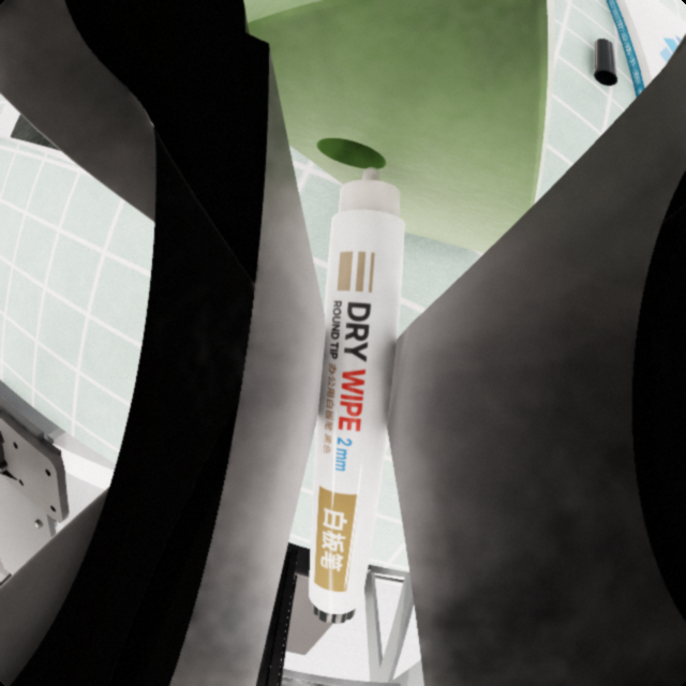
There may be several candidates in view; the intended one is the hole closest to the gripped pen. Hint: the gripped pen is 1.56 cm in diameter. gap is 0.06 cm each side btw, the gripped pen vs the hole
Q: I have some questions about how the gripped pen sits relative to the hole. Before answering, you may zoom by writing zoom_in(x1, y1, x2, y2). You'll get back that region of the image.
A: zoom_in(210, 100, 540, 430)
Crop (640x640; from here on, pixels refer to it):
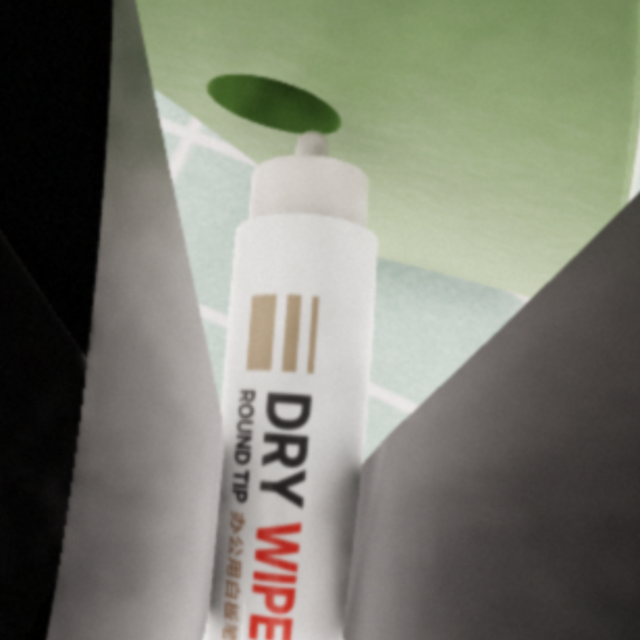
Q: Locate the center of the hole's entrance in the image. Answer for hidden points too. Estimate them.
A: [273, 106]
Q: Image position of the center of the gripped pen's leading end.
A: [313, 132]
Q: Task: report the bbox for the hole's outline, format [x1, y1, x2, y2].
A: [206, 74, 340, 135]
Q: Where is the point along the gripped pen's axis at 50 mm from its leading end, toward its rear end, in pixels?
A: [281, 570]
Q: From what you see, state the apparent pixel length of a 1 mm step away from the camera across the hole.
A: 2.8
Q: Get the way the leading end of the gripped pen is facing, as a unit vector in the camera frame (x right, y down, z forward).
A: [0.08, -1.00, -0.06]
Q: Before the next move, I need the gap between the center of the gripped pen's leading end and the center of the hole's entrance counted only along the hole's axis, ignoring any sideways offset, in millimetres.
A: 3 mm
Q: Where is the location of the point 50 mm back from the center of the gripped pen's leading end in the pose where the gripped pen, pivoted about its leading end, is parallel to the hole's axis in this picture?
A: [191, 538]
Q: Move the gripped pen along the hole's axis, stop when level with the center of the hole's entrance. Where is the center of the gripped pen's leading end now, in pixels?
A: [320, 112]
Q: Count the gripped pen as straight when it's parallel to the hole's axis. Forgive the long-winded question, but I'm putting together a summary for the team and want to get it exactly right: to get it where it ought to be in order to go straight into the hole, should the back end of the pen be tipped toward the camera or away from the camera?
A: Away
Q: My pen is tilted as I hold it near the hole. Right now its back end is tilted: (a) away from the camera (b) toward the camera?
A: b
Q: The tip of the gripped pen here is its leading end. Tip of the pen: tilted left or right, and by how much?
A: Left by 12°
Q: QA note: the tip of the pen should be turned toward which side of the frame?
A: Right
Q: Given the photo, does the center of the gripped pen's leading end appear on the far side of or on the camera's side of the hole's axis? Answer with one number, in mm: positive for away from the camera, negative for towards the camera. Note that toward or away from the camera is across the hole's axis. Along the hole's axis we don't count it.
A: -3
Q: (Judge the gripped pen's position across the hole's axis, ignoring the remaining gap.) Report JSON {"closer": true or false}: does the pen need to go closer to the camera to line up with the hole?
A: {"closer": false}
